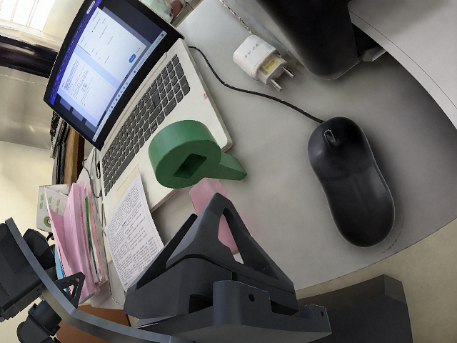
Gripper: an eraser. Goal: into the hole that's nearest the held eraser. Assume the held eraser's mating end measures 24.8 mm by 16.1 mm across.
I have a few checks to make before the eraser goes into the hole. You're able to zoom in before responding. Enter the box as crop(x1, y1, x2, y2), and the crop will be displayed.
crop(120, 130, 280, 290)
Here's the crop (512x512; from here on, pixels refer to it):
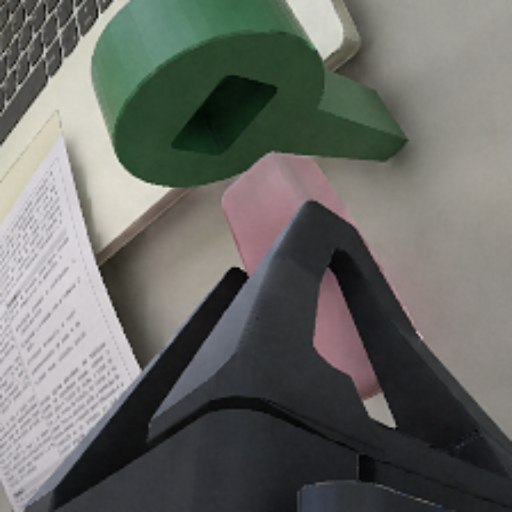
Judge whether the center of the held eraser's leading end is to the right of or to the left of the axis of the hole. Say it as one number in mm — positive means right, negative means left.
2.4
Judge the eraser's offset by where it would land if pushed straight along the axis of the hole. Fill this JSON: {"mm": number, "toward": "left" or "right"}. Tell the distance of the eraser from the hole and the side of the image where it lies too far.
{"mm": 2.4, "toward": "right"}
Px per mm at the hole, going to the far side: 2.3
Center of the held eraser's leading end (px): [262, 173]
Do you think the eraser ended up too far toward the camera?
No
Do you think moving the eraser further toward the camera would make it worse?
No
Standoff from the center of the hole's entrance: 16.5 mm
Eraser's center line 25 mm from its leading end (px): [306, 258]
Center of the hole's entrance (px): [224, 117]
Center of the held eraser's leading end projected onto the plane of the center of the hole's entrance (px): [238, 124]
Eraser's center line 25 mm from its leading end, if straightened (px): [304, 256]
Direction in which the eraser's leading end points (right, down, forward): [-0.46, -0.78, 0.42]
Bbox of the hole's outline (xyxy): [167, 72, 281, 156]
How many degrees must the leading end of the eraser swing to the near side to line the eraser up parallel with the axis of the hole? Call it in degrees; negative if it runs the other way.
-5
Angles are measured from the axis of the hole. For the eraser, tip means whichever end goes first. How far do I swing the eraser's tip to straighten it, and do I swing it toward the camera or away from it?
5°, away from the camera
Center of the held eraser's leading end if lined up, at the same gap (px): [248, 167]
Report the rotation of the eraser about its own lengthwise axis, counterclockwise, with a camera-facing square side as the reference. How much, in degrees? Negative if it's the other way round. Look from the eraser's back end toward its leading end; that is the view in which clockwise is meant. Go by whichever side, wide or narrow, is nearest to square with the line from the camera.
33
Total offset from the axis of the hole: 6.1 mm
